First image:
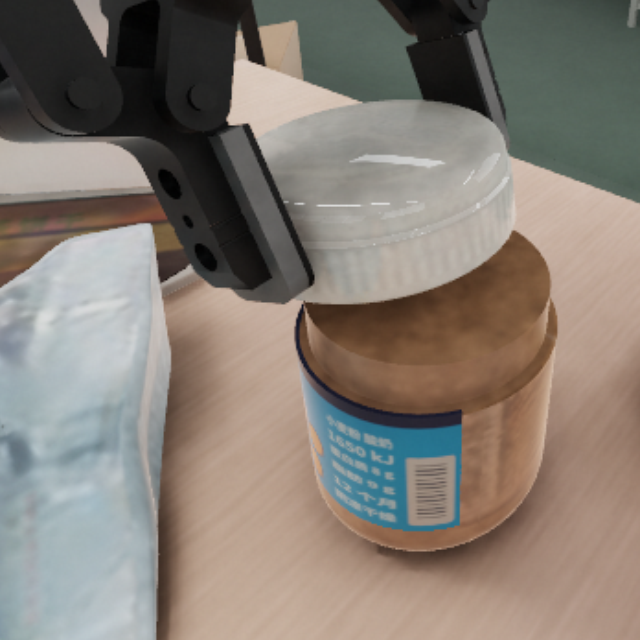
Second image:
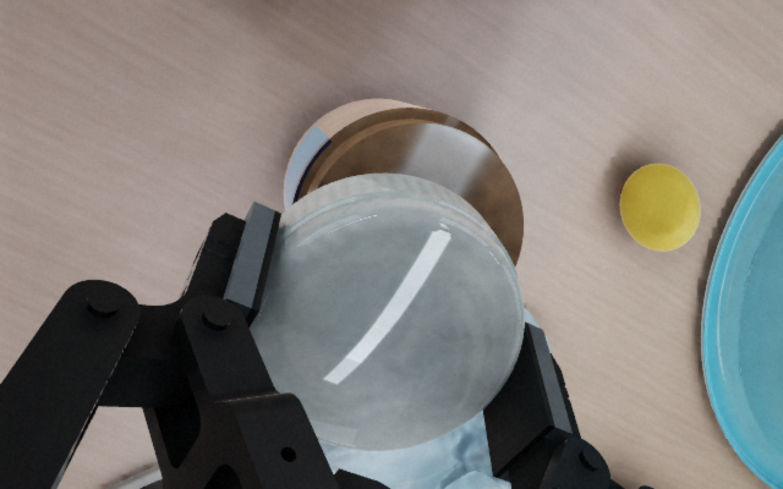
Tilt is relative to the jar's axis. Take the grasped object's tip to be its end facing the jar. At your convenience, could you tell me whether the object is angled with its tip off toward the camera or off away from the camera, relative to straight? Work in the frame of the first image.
Toward
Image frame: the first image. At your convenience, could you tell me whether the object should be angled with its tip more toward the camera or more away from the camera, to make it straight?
Away
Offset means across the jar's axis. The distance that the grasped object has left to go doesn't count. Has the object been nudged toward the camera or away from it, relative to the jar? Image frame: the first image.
Away from it
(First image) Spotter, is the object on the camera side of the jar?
No
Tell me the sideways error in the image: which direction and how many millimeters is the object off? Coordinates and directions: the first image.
Left, 11.4 mm
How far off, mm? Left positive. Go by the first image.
11.4 mm
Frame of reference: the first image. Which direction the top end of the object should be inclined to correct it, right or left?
It should be inclined to the right.
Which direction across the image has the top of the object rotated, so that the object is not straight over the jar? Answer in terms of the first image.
Left
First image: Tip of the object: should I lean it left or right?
Left.
